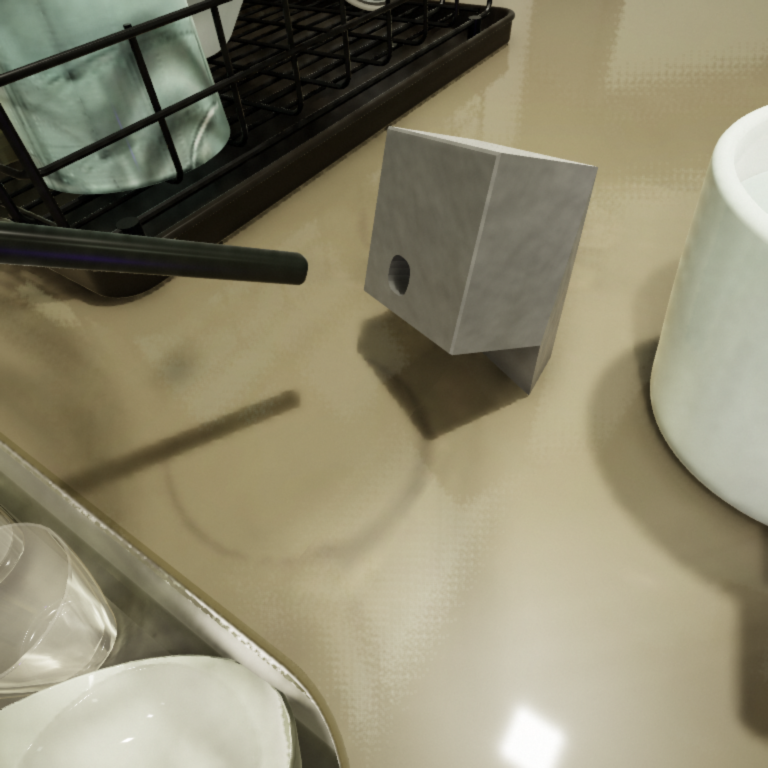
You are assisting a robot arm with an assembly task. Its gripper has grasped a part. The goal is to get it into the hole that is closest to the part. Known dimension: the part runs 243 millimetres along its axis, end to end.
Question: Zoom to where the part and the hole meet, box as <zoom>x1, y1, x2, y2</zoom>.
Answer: <zoom>160, 130, 470, 440</zoom>
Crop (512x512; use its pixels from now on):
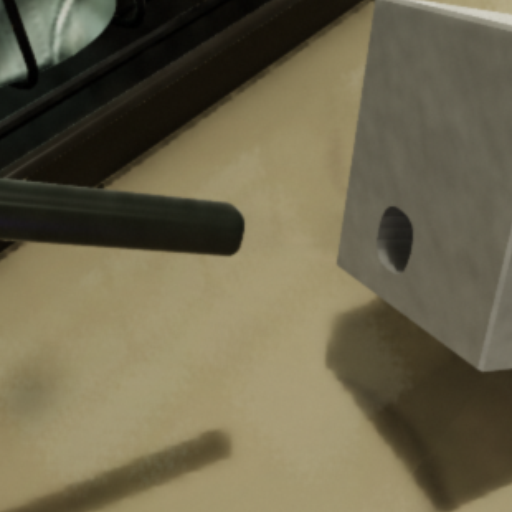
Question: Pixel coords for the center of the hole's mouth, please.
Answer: [394, 240]
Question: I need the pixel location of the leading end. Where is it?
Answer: [236, 230]
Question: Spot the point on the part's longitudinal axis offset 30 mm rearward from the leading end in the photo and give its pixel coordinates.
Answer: [32, 212]
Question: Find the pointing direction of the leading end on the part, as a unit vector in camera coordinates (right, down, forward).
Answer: [0.82, -0.04, 0.57]
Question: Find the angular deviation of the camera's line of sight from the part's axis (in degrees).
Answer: 64.1°
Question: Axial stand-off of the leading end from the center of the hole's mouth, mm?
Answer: 26.2 mm
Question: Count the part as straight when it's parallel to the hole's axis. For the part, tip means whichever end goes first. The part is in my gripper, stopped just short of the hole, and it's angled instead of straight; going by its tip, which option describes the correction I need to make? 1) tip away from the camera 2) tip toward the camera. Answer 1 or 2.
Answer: 2
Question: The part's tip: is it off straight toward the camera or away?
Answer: Away, by 3.2°.
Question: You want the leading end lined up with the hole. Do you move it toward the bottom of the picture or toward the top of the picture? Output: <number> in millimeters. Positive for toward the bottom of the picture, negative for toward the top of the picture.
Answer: 1.7
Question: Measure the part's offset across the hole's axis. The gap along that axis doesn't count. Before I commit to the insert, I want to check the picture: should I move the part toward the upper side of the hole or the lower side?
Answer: Move it toward the lower side in the picture.
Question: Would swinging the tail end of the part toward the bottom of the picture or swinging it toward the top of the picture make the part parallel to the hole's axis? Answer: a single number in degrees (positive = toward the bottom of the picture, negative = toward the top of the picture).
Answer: 4.7
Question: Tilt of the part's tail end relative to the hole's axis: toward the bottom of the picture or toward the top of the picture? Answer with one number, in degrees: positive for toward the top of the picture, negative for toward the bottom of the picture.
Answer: 4.7
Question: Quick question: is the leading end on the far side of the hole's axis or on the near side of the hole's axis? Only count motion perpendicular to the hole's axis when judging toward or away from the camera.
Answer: Far side
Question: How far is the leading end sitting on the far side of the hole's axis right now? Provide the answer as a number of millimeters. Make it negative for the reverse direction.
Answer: 3.8
